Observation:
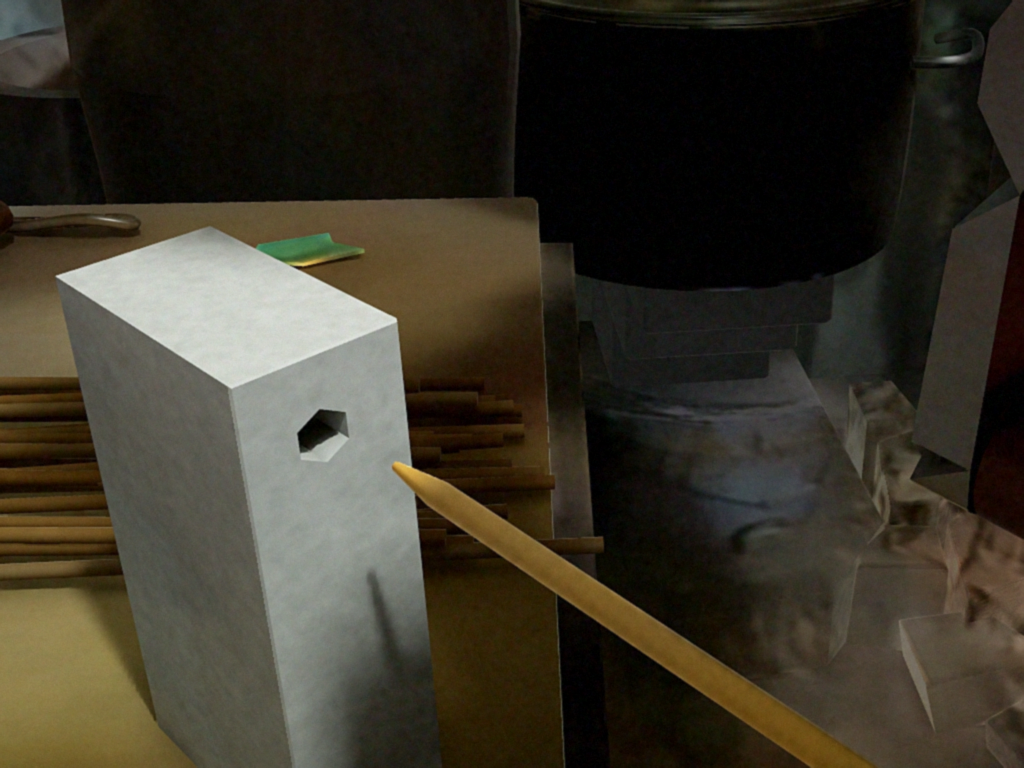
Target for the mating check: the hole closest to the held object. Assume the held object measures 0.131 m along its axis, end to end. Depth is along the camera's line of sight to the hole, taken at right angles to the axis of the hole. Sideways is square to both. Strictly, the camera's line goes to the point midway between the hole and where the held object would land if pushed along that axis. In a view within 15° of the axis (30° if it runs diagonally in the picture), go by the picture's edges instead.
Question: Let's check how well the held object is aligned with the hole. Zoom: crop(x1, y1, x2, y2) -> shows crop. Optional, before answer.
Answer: crop(180, 300, 520, 640)
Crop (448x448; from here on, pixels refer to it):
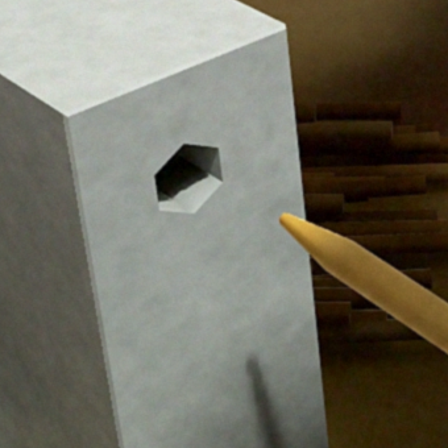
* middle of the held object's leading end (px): [284, 218]
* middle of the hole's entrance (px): [189, 178]
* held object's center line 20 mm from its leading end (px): [408, 301]
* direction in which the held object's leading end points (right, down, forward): [-0.67, -0.38, 0.63]
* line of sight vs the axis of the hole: 42 degrees
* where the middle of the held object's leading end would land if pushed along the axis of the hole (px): [205, 170]
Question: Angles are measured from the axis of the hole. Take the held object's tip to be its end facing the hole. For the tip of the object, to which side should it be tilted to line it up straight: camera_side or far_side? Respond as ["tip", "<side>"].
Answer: ["tip", "far_side"]
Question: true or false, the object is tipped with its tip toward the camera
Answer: true
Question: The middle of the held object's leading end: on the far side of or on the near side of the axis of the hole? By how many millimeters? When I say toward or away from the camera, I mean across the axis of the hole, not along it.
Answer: far side, 1.3 mm
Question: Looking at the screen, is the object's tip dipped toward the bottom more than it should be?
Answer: No
